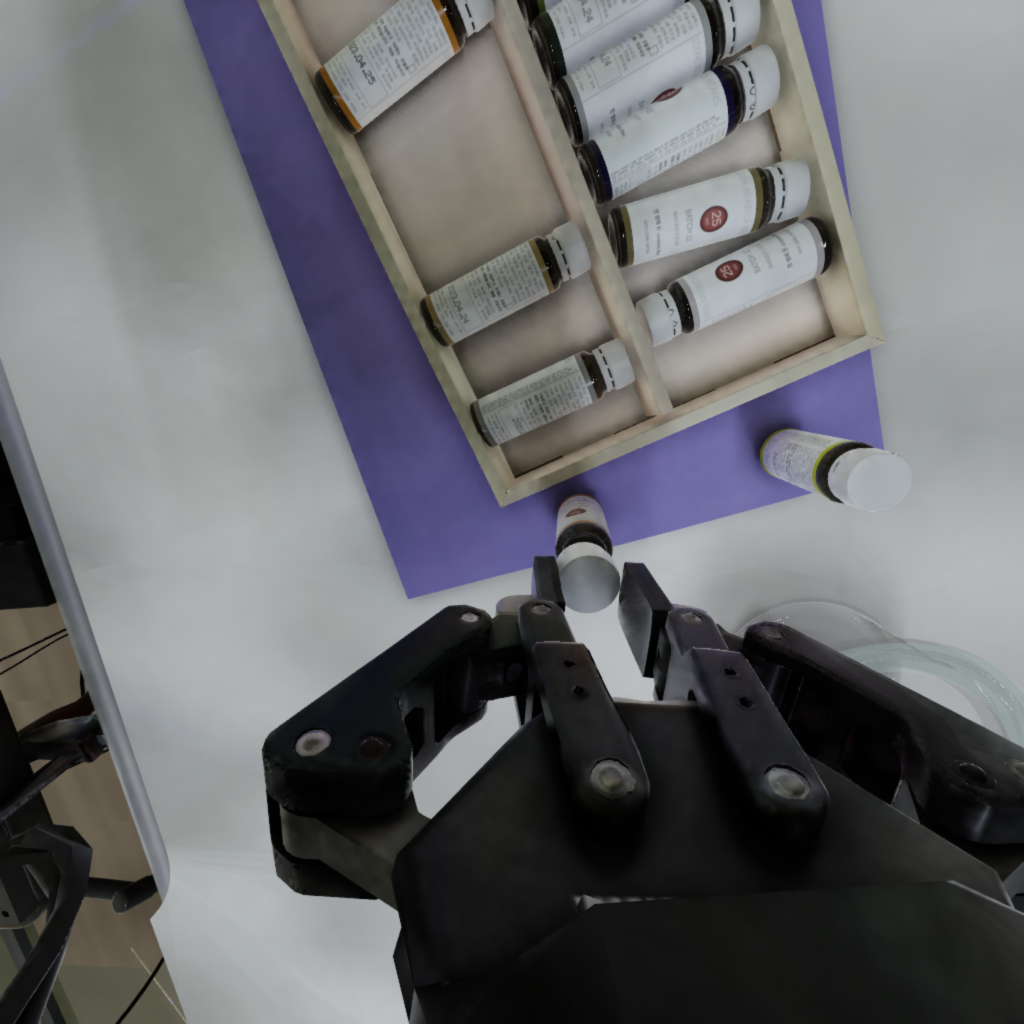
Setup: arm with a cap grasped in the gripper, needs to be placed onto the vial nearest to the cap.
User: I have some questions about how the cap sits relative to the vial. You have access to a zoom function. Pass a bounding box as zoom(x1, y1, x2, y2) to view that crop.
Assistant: zoom(540, 500, 650, 610)
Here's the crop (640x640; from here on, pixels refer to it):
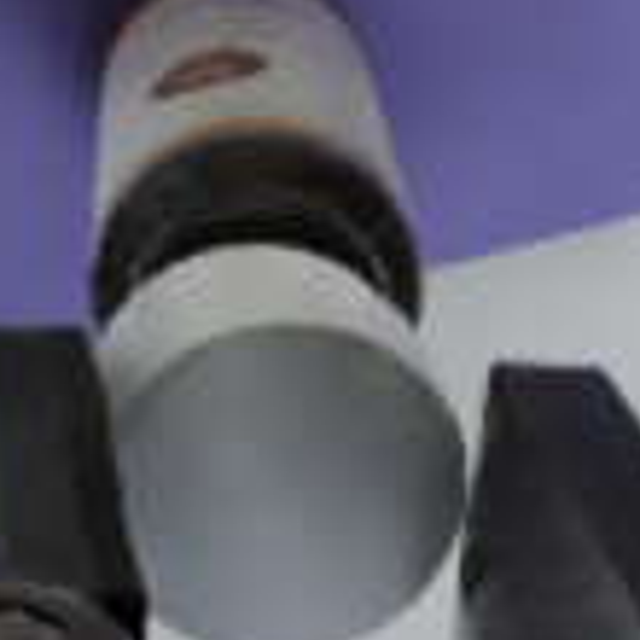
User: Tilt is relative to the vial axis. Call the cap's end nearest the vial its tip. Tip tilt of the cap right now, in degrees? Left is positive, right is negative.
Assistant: +6°
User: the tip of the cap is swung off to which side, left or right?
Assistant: left
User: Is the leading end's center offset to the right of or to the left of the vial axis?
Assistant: Left
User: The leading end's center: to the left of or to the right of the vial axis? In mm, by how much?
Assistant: 1.0 mm left
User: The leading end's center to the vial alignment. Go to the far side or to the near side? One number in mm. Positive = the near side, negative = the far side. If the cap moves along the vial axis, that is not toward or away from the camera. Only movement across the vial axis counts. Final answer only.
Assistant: -3.8
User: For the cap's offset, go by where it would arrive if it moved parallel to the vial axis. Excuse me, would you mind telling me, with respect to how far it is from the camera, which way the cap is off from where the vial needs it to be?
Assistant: Too near the camera
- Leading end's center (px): (250, 401)
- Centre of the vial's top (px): (260, 338)
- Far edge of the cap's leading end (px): (265, 554)
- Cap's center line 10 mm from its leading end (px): (273, 469)
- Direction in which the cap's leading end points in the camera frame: [0.01, -0.28, 0.96]
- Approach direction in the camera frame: [0.11, -0.25, 0.96]
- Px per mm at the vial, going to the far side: 13.7
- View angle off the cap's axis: 24°
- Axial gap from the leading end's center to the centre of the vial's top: 21.8 mm
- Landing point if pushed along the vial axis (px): (240, 287)
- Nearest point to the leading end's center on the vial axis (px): (273, 458)
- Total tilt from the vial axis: 6°
